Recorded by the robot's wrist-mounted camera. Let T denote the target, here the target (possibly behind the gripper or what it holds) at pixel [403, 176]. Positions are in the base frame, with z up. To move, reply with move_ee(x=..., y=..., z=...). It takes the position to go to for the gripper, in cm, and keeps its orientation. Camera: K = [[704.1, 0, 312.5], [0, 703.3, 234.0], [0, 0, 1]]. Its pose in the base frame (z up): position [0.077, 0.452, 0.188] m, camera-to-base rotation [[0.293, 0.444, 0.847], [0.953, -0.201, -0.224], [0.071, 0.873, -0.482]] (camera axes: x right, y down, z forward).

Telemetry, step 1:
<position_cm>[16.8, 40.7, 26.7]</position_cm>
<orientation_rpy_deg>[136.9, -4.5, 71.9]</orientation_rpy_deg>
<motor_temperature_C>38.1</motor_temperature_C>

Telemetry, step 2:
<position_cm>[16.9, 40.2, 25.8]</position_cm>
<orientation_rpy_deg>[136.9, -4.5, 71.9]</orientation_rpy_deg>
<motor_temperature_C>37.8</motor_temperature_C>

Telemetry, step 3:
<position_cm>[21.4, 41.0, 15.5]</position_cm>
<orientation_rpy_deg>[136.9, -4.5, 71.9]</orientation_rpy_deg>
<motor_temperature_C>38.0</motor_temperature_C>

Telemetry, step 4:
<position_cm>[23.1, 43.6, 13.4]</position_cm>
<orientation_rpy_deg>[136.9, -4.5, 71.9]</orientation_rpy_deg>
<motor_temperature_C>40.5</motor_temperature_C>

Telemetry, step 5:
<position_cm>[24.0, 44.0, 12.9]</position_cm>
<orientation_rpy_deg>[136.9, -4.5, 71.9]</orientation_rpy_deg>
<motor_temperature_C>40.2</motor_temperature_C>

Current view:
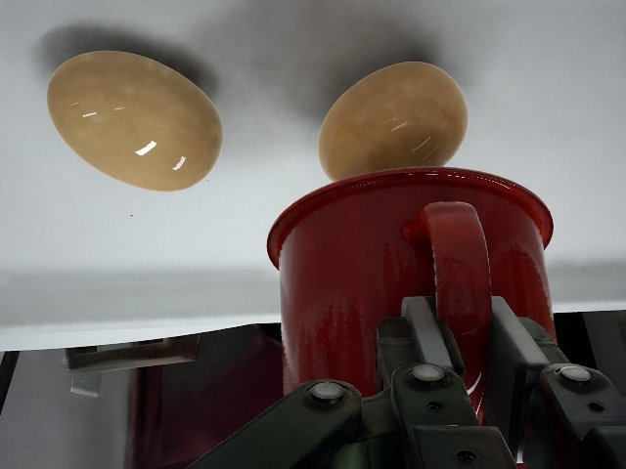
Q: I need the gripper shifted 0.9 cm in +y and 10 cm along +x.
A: move_ee(x=34.0, y=44.9, z=12.9)
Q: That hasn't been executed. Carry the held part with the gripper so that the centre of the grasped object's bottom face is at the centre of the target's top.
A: move_ee(x=25.0, y=44.2, z=9.9)
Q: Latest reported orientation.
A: [136.9, -4.5, 71.9]
